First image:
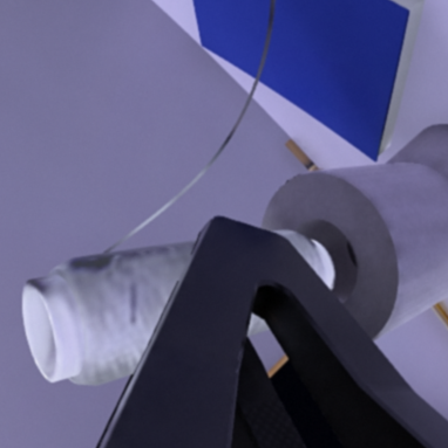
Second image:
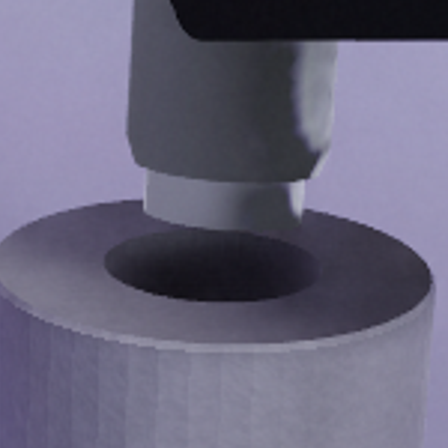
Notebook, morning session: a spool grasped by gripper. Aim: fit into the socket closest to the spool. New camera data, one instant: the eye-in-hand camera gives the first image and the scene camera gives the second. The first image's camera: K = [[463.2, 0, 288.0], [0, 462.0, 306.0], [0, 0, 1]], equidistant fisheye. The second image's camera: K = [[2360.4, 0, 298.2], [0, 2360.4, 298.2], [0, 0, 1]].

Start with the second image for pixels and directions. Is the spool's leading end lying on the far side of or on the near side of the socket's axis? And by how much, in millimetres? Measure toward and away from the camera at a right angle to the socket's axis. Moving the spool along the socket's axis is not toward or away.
0.4 mm to the near side
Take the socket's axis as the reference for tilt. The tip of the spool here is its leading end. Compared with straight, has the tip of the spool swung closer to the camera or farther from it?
closer
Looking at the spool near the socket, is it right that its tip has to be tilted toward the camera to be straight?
No
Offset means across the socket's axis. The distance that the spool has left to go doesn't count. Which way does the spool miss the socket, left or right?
right
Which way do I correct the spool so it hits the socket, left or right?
left
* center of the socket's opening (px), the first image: [320, 263]
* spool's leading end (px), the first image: [307, 271]
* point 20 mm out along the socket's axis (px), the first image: [252, 286]
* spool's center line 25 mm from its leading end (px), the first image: [218, 291]
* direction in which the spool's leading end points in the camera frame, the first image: [0.66, -0.19, 0.73]
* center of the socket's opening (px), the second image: [213, 264]
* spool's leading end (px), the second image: [222, 216]
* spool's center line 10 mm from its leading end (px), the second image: [229, 108]
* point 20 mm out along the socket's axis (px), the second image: [222, 52]
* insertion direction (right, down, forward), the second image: [-0.06, 0.94, 0.34]
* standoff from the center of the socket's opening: 4.8 mm
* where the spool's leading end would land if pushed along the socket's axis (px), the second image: [220, 266]
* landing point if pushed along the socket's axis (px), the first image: [322, 266]
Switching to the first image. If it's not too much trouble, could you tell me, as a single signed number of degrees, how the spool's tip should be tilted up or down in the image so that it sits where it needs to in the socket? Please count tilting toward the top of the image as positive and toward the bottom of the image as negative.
+4°
